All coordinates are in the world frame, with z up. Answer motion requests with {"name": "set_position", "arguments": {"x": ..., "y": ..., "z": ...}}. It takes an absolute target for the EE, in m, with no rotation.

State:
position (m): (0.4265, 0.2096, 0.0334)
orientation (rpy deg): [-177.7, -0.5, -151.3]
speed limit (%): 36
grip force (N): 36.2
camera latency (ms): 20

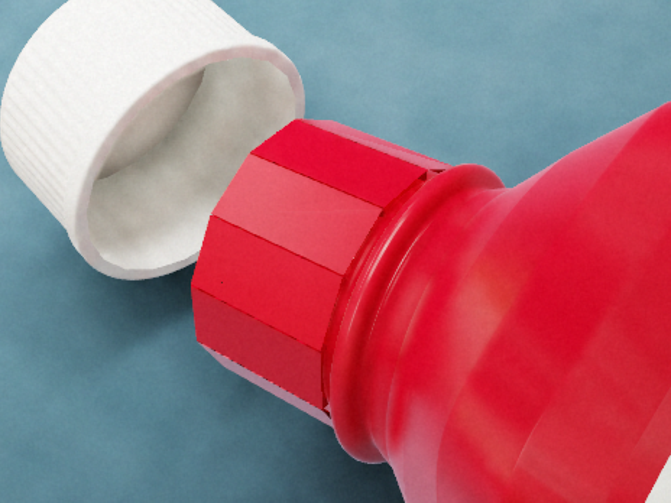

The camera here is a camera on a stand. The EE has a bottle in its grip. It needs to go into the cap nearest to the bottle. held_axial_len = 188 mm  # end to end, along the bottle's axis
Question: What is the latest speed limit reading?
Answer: 36%
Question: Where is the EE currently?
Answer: (0.4265, 0.2096, 0.0334)
